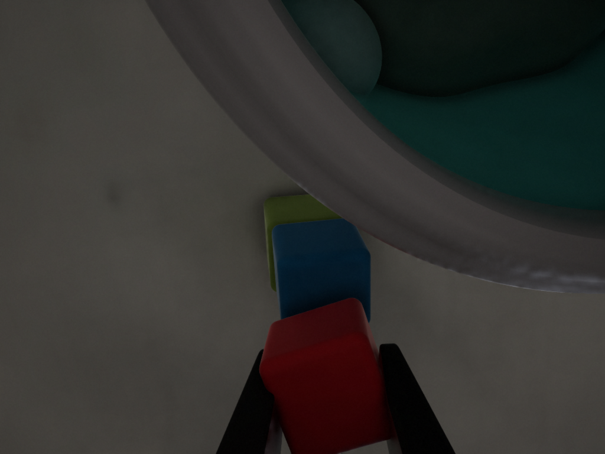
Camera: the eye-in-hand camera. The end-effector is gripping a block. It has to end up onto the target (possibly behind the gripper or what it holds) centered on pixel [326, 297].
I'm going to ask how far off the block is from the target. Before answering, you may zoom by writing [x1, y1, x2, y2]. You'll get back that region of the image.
[140, 124, 470, 454]
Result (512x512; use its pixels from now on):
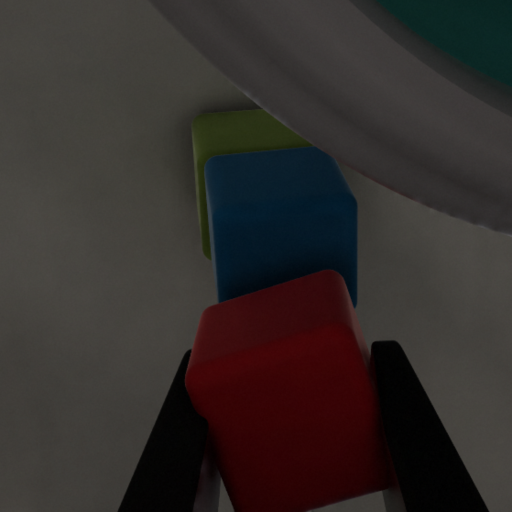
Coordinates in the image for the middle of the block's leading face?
(292, 352)
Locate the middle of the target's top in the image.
(289, 268)
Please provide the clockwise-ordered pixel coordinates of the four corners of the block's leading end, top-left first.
(199, 306), (337, 262), (383, 398), (249, 438)
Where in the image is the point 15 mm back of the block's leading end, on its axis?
(292, 396)
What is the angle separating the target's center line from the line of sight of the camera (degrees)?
33.2
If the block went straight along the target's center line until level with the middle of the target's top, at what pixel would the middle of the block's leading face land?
(280, 306)
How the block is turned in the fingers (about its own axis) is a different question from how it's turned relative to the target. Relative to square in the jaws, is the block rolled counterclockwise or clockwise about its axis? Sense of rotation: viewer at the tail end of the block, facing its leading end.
counterclockwise
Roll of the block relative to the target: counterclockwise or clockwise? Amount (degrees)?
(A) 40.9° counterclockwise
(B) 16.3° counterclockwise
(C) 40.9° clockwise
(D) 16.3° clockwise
B
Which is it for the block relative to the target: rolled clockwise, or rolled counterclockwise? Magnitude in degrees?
16.3° counterclockwise
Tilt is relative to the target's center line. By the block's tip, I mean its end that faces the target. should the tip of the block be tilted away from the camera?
no
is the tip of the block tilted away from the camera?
yes
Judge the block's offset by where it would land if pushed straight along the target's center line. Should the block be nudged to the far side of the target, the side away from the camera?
No
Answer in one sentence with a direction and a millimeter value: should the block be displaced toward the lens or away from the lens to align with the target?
It should be displaced 7.3 mm toward the lens.
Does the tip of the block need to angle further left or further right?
Further left
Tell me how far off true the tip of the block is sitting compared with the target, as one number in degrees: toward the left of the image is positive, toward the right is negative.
-5.8°
